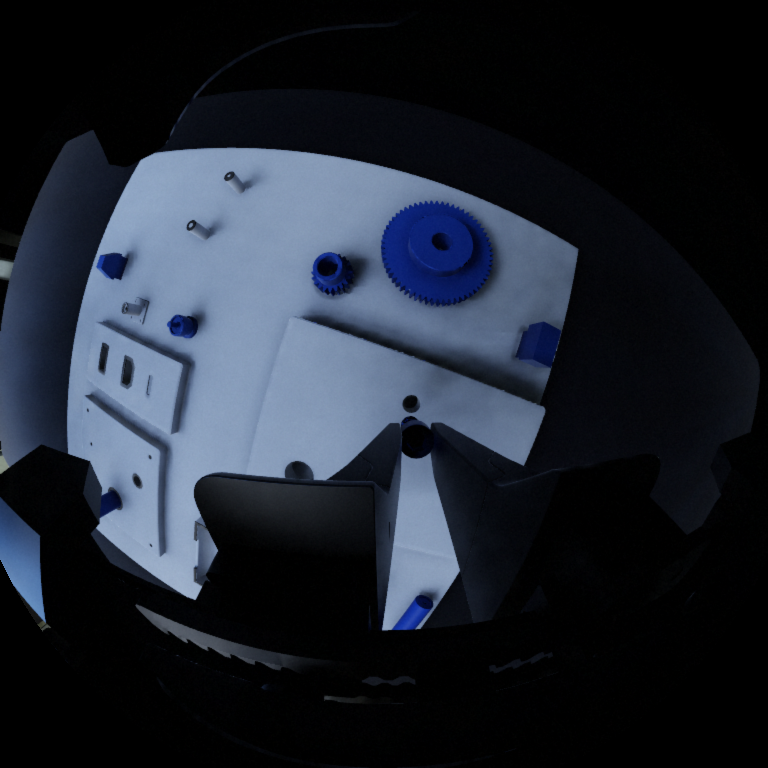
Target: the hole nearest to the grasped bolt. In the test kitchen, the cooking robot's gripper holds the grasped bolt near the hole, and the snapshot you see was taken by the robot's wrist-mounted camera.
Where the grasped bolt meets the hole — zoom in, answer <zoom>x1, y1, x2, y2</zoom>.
<zoom>350, 360, 450, 460</zoom>
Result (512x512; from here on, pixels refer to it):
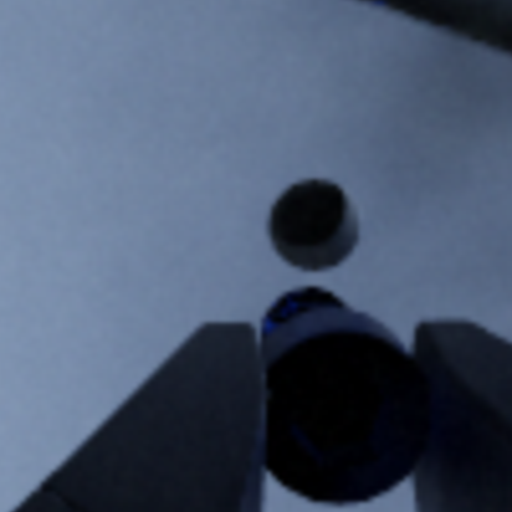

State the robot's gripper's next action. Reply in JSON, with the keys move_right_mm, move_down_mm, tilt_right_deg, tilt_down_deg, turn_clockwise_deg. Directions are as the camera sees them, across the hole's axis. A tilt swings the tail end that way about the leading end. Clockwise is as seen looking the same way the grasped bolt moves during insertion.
{"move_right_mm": 2.1, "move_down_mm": -6.9, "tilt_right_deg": -1, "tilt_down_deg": 0, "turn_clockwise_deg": 0}

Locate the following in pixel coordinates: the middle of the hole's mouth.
(315, 225)

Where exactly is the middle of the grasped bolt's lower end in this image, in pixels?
(307, 331)

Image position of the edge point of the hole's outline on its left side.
(269, 225)

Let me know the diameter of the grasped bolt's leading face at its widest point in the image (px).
94 px

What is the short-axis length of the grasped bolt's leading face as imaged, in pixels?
91 px

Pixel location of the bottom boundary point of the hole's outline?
(315, 270)

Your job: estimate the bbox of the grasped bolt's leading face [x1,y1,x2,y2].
[260, 285, 353, 377]

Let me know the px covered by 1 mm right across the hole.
10.0

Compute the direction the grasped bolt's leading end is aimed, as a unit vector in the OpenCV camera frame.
[0.00, -0.08, 1.00]

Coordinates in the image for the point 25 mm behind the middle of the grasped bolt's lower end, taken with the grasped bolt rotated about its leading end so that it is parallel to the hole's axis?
(334, 406)

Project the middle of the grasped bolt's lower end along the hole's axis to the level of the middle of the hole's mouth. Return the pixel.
(293, 293)

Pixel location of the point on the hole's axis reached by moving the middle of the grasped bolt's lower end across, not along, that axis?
(332, 254)

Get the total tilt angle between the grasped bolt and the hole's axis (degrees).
1°
